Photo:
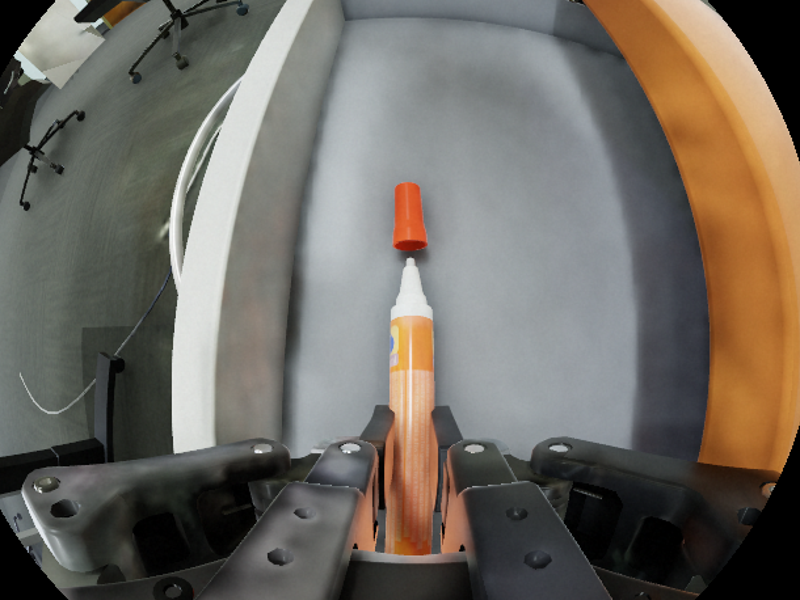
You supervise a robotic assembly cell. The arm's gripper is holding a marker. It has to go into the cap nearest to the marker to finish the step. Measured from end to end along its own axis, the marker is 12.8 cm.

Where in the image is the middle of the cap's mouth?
x=410, y=245
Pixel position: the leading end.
x=410, y=258
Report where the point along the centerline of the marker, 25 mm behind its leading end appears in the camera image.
x=411, y=314
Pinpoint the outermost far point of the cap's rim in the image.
x=410, y=250
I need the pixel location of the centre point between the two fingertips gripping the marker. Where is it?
x=411, y=431
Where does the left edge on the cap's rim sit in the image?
x=394, y=246
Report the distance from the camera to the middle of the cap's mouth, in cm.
12.5 cm
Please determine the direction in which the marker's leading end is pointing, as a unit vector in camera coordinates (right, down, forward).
[0.03, -0.90, 0.44]
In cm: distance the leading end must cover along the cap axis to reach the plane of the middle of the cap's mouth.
0.4 cm
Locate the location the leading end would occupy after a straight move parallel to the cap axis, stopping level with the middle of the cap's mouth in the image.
x=410, y=248
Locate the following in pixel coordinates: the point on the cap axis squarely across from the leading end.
x=410, y=255
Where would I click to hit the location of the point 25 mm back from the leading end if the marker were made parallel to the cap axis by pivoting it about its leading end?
x=412, y=318
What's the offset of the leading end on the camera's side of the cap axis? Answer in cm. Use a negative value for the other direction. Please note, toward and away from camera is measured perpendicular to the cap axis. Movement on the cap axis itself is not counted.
-0.4
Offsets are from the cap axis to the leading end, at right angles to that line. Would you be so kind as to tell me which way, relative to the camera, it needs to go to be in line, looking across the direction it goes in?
Toward the camera
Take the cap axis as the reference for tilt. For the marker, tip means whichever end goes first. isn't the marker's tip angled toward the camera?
no
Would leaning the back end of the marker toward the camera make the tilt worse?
Yes
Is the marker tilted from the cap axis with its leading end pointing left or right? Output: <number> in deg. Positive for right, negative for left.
1
